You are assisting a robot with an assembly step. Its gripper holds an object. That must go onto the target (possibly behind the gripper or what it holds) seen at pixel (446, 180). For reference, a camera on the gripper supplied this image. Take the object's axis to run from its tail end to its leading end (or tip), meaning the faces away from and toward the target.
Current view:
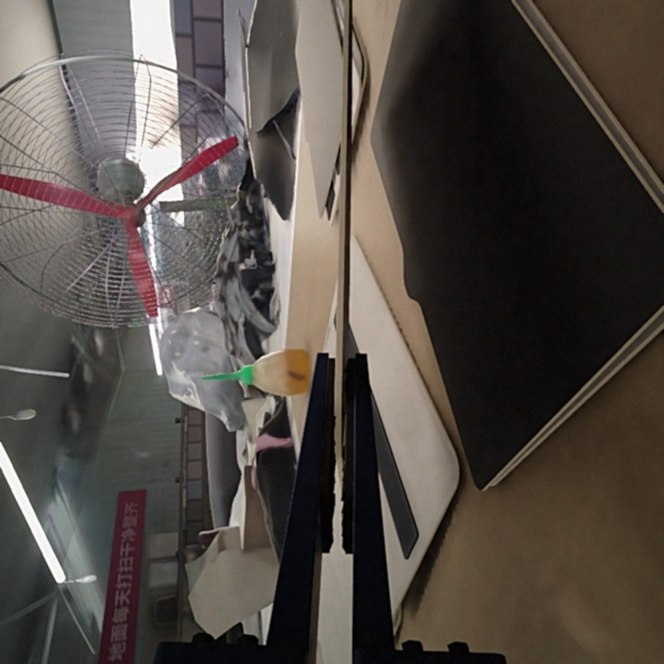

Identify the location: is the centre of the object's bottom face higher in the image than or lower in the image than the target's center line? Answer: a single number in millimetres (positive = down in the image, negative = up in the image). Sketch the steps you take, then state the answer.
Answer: Leading end at (349, 201), target at (446, 180)
Gap along the axis ≈ 52.6 mm
Pushed straight on, it lands at (446, 202)
Its miss has a component of 21.9 px down in the image
Scale that way ≈ 1.97 px/mm
Offset = 21.9 / 1.97 = 11.1 mm
Answer: 11.1

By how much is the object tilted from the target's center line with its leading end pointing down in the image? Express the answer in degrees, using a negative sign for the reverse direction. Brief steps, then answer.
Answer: Leading end at (349, 201)
10 mm back along its center line: (329, 201)
If it were straight, that would be at (330, 200)
The difference has a component of 0.4 px down in the image
At about 2.03 px/mm, that's 0.4 / 2.03 = 0.2 mm
Its tail end leans asin(0.2 / 10) = 1° that way, so its leading end points up in the image
Answer: -1

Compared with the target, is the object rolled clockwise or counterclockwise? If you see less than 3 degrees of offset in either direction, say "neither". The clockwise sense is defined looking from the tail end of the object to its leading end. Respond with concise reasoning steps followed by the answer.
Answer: Across its leading end, its midline runs from (344, 487) to (352, 8)
Matched to the target, that would run from (344, 465) to (352, 57)
So it's rolled about 13° clockwise
Answer: clockwise

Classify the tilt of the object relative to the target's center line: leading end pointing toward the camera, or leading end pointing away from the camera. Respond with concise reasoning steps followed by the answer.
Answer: If it were straight, the object would be seen about 76° from end-on
It's seen about 91° from end-on
Its tail end leans 91 - 76 = 15° away from the camera, so its leading end points toward the camera
Answer: toward

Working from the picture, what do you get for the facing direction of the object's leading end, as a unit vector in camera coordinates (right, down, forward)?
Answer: [1.00, 0.01, -0.04]

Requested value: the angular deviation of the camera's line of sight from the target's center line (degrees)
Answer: 67 degrees

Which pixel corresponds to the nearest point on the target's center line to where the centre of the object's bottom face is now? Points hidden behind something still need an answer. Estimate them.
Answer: (349, 178)

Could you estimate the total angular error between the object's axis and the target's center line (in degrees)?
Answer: 15 degrees
